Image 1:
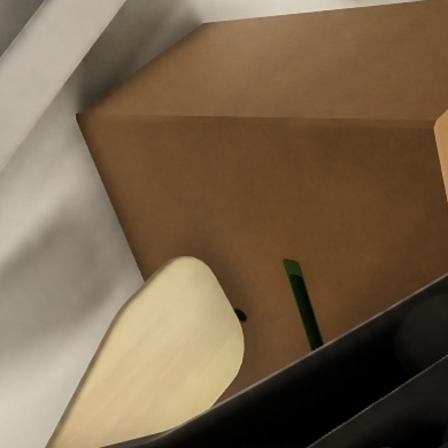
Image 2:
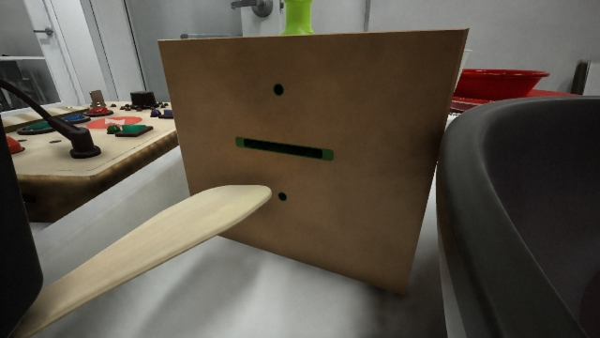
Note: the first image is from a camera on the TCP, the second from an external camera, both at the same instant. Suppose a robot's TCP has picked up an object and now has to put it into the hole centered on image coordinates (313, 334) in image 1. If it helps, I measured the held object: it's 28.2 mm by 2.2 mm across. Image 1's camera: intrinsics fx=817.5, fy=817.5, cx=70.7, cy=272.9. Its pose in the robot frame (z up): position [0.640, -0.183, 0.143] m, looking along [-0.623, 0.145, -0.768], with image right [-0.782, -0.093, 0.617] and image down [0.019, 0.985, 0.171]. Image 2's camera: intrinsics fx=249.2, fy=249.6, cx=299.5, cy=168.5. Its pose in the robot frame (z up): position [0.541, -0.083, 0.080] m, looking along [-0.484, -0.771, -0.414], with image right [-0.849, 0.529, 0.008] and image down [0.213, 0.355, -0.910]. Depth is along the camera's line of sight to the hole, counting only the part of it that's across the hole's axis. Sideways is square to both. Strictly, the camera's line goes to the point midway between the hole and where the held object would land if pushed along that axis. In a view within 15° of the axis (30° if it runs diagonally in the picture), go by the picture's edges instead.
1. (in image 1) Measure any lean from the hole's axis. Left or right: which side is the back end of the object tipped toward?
Right

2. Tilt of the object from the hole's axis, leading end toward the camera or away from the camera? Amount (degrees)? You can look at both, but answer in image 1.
Away, 4°

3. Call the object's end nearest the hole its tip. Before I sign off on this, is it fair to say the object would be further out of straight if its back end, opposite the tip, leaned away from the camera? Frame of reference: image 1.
No

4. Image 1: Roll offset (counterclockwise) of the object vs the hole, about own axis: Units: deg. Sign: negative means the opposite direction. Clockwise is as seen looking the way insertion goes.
11

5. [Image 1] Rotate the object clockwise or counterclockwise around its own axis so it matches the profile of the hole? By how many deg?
Clockwise, 11°

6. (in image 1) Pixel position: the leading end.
(223, 296)

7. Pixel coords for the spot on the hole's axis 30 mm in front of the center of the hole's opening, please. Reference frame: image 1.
(218, 436)

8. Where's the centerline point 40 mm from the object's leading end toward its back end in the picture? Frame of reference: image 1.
(98, 433)

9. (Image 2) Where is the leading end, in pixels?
(246, 187)

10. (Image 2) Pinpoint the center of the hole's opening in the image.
(280, 148)

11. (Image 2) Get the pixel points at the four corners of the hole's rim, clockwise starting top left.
(243, 138), (322, 149), (322, 158), (244, 146)

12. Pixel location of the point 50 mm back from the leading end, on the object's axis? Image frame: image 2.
(77, 288)

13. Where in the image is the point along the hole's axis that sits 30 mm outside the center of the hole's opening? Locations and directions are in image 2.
(220, 188)

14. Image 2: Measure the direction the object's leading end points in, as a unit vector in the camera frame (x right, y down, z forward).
[0.40, -0.29, 0.87]

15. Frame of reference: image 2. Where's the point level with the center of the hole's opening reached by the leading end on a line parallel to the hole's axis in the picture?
(256, 180)

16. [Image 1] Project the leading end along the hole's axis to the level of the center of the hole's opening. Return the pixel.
(242, 278)

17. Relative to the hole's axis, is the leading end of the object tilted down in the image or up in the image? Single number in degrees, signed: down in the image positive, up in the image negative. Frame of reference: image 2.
5
